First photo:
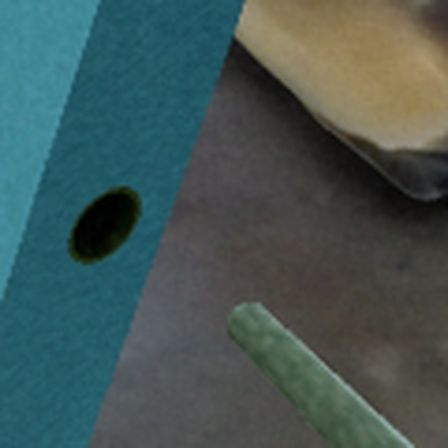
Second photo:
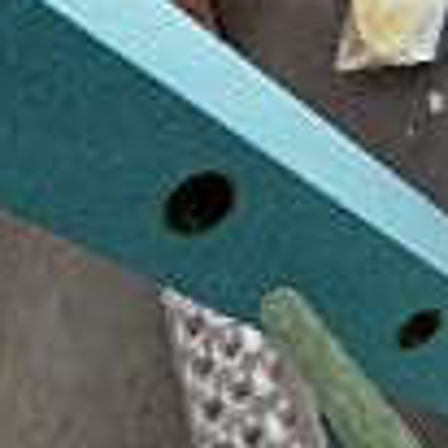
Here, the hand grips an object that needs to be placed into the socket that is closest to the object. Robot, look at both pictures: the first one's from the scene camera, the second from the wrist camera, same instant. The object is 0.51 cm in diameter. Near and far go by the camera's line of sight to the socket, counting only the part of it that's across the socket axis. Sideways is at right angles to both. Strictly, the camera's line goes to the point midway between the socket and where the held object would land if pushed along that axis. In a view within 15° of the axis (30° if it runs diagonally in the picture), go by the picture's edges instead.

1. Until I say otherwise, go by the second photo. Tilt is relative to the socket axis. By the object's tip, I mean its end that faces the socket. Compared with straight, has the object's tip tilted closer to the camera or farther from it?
Closer to the camera.
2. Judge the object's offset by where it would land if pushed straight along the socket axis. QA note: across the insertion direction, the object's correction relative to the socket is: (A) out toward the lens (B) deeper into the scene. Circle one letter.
B
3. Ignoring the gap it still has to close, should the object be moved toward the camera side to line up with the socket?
No
